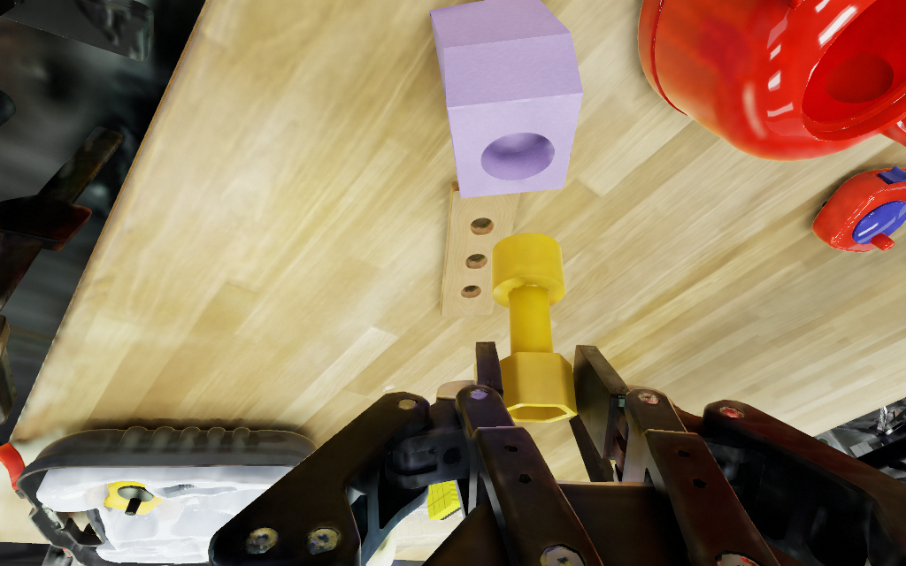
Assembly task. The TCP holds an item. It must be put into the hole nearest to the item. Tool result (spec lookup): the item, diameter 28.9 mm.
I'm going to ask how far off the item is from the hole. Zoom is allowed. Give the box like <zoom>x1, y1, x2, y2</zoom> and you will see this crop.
<zoom>310, 40, 740, 470</zoom>
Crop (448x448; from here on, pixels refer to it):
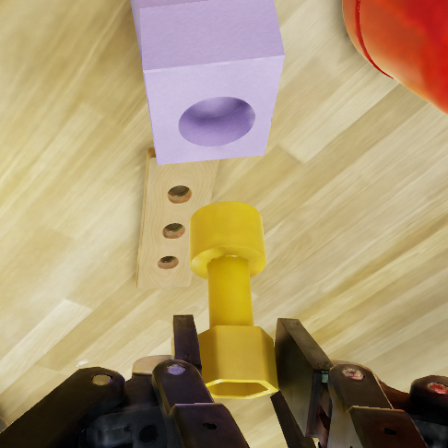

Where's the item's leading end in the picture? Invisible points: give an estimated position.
(225, 221)

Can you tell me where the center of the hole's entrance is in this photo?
(216, 123)

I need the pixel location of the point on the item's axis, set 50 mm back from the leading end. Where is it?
(232, 343)

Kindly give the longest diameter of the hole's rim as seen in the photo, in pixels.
78 px

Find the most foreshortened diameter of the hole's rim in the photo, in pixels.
48 px

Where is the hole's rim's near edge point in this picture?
(213, 97)

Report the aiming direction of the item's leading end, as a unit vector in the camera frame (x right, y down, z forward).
[0.03, -0.87, 0.49]

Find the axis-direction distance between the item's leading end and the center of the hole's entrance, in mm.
35.6 mm

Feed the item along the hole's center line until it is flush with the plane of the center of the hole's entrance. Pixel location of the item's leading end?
(216, 146)

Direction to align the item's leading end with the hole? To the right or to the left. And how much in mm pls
right, 1.2 mm

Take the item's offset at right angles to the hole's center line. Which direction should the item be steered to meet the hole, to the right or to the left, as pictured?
It should be steered to the right.

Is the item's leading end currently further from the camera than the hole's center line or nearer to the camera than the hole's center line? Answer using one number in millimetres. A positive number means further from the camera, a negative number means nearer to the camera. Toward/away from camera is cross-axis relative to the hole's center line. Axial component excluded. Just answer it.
15.9

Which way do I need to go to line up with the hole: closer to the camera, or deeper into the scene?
Closer to the camera.

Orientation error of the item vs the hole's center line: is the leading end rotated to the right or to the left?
right

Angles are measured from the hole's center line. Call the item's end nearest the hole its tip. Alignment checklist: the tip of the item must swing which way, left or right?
left

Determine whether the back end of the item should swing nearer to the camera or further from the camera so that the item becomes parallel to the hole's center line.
further
